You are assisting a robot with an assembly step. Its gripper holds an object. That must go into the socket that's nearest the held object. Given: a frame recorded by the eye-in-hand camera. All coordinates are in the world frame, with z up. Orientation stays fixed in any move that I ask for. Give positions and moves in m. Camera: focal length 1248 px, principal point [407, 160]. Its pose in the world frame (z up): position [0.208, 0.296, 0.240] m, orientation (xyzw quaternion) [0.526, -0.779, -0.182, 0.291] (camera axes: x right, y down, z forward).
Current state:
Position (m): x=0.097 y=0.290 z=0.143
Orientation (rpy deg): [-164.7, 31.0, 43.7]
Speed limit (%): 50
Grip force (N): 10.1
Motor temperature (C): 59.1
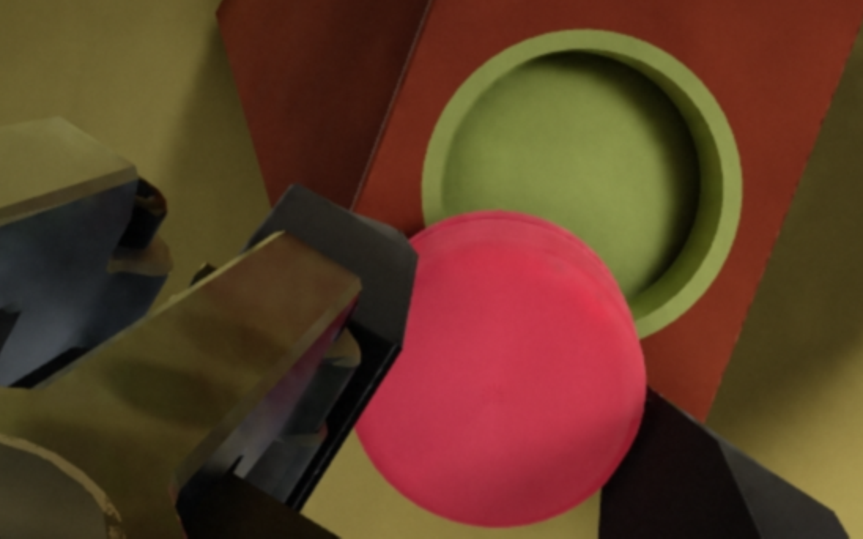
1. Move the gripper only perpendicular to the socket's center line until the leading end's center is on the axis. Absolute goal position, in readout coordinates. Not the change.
x=0.106 y=0.273 z=0.137
